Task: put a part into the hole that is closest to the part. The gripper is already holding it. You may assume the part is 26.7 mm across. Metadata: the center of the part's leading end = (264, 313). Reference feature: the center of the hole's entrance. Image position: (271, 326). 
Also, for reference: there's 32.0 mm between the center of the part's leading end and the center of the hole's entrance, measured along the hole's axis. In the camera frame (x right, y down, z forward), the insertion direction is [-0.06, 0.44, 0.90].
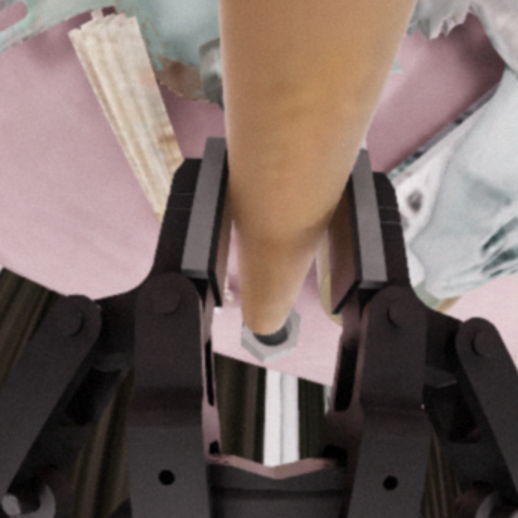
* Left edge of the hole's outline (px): (251, 326)
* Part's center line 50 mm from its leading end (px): (268, 288)
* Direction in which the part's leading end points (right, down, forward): [-0.04, 0.39, 0.92]
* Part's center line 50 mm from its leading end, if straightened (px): (270, 283)
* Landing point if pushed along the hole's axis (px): (261, 326)
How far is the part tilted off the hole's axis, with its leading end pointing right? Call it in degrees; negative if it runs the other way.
+1
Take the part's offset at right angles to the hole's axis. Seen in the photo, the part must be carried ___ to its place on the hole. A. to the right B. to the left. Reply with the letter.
A
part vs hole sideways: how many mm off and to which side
6.8 mm, left
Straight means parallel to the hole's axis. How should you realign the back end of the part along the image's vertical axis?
Tilt it up
